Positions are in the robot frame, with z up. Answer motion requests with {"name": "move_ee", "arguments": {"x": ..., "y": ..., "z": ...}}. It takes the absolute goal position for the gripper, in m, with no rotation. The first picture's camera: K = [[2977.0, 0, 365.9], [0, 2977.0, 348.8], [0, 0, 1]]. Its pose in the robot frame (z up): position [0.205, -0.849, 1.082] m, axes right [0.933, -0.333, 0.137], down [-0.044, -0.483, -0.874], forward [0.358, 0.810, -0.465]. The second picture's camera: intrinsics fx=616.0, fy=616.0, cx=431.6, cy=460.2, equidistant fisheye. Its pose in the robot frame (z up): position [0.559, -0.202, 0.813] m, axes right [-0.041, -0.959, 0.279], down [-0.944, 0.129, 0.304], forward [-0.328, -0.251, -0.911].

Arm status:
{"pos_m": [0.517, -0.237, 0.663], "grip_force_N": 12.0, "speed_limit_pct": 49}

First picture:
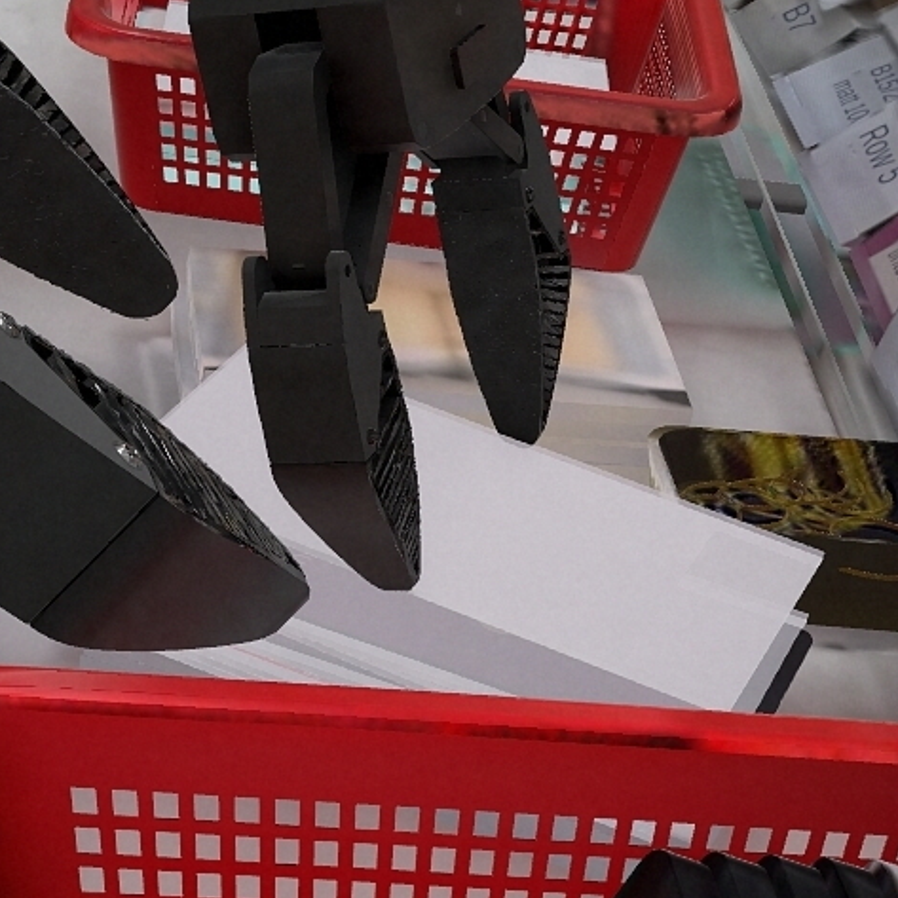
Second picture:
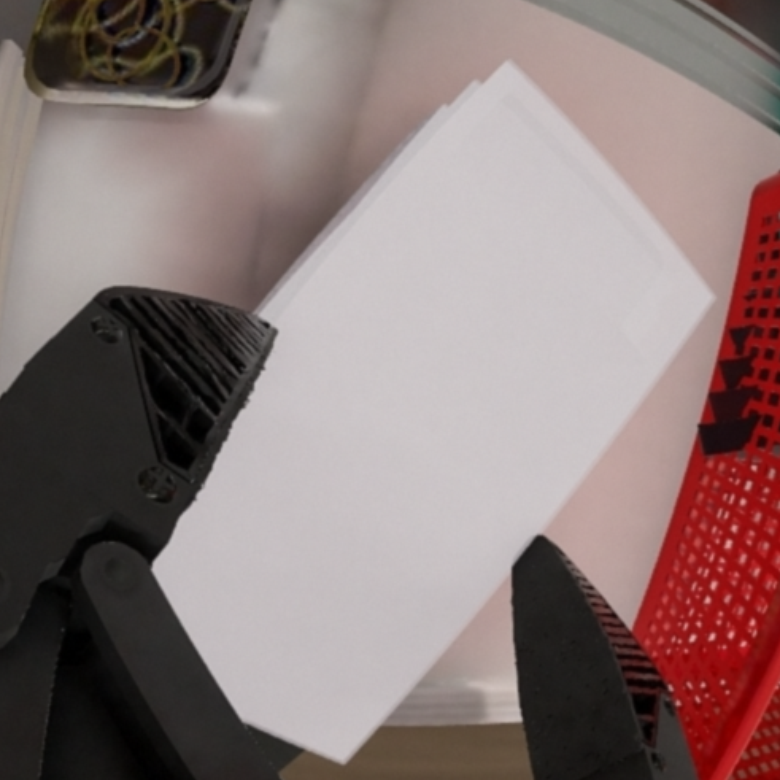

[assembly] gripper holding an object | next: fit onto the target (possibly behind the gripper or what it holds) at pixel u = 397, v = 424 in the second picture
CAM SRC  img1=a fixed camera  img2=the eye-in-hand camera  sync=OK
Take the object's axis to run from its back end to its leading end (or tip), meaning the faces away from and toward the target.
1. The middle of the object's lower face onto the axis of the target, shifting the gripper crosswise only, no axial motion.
{"name": "move_ee", "arguments": {"x": 0.517, "y": -0.238, "z": 0.663}}
